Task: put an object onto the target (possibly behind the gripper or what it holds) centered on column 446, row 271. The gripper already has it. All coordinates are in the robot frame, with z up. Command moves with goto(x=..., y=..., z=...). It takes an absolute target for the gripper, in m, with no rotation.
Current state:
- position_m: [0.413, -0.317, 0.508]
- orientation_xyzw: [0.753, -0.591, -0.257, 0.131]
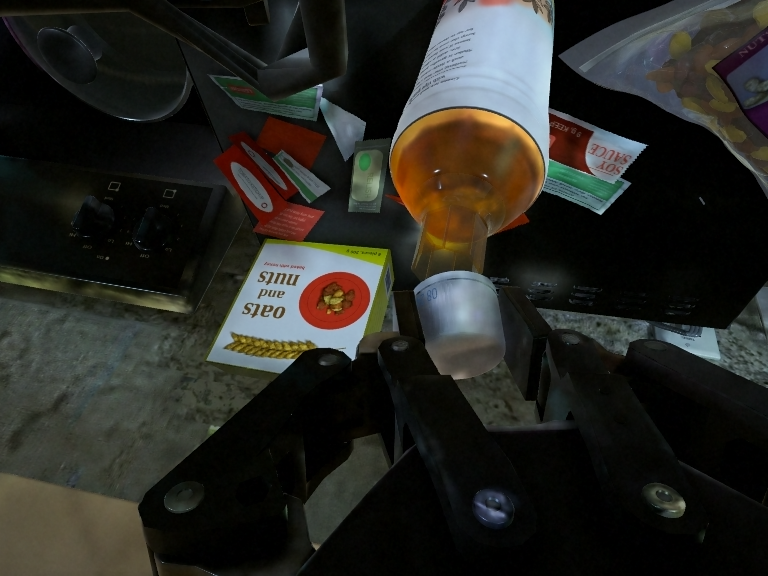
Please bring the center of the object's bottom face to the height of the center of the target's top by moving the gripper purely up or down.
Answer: goto(x=0.413, y=-0.317, z=0.500)
